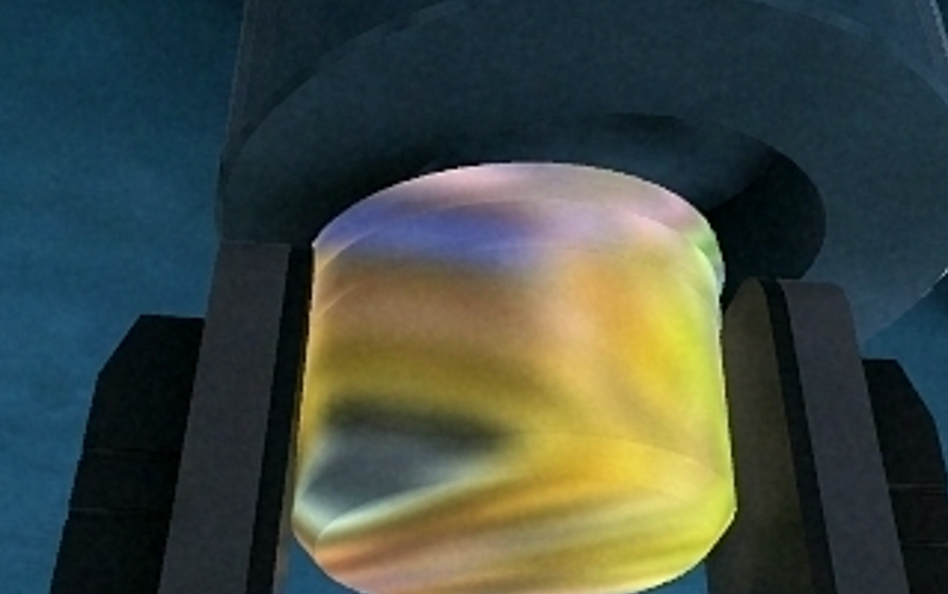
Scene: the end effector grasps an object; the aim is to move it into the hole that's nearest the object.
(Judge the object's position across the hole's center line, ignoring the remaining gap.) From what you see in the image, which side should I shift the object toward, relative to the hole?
The right
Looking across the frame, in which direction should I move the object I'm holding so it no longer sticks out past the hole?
To the right.
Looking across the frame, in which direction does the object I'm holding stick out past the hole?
To the left.
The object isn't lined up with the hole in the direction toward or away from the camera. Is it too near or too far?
Too near
